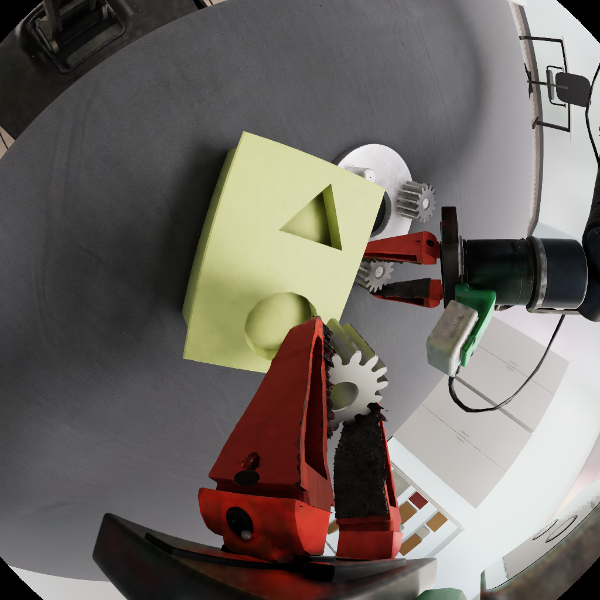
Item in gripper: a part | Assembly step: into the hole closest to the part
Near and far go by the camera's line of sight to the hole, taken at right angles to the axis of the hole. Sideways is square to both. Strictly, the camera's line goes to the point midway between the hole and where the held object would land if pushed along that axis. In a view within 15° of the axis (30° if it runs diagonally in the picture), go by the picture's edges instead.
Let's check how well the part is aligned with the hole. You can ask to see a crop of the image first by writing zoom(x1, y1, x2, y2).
zoom(210, 260, 410, 460)
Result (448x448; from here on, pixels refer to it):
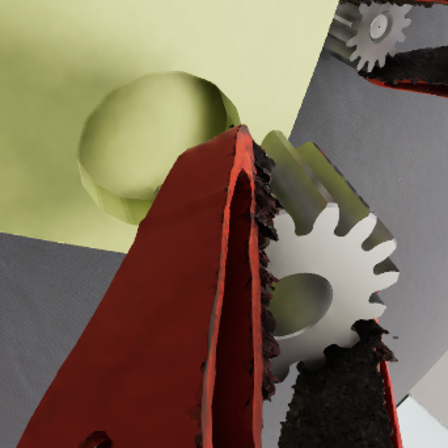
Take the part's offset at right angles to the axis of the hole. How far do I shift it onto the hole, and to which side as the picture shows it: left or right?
8.2 mm to the left
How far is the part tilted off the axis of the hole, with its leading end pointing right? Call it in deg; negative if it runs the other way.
3
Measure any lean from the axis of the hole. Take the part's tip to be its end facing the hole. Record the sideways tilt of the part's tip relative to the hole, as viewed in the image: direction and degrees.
Right, 3°
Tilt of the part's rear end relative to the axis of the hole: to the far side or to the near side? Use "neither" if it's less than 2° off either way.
Far side
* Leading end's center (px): (245, 222)
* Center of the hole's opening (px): (163, 153)
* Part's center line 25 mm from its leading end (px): (290, 306)
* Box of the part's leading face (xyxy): [140, 129, 340, 299]
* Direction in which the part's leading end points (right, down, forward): [-0.25, -0.40, 0.88]
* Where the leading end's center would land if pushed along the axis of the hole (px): (196, 147)
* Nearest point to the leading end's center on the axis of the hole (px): (203, 232)
